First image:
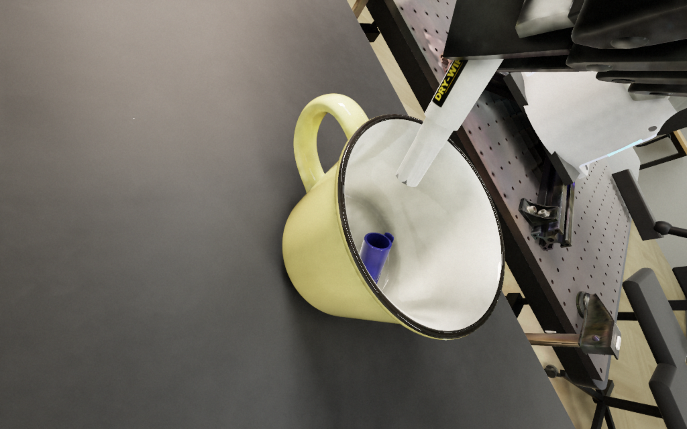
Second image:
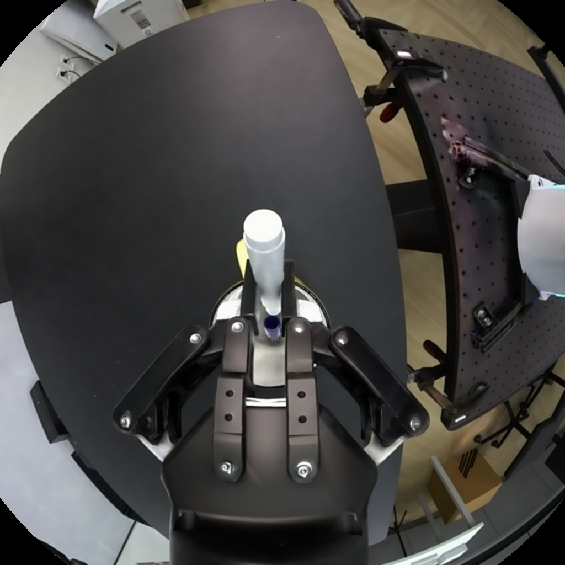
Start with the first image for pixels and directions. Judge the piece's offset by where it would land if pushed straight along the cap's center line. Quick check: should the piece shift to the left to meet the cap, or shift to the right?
It should shift to the left.
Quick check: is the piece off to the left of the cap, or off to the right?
It's off to the right.
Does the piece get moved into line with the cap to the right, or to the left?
left
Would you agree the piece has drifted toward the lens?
No
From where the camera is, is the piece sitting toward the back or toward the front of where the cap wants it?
back
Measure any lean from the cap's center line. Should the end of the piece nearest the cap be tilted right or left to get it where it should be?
right
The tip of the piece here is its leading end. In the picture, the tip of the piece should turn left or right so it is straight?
right
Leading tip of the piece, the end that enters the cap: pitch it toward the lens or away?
Toward the lens
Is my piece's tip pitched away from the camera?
Yes.
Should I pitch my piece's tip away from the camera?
No.
